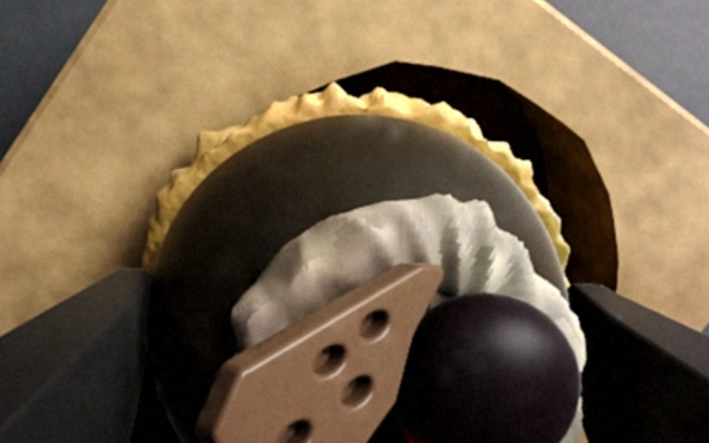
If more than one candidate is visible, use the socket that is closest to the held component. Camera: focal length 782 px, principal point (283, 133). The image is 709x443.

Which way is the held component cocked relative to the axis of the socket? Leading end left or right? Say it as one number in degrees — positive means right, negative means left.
0
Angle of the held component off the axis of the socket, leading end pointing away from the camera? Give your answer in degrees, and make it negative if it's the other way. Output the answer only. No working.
+1
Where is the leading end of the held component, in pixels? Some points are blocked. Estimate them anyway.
(346, 290)
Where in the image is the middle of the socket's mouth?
(404, 273)
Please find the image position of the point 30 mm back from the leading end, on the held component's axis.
(371, 399)
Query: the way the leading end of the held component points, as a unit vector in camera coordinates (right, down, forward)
[-0.02, -0.22, 0.97]
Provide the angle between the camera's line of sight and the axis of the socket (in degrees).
25°
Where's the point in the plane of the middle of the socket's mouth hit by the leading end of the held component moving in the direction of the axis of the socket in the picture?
(344, 282)
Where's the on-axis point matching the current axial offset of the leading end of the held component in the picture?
(407, 280)
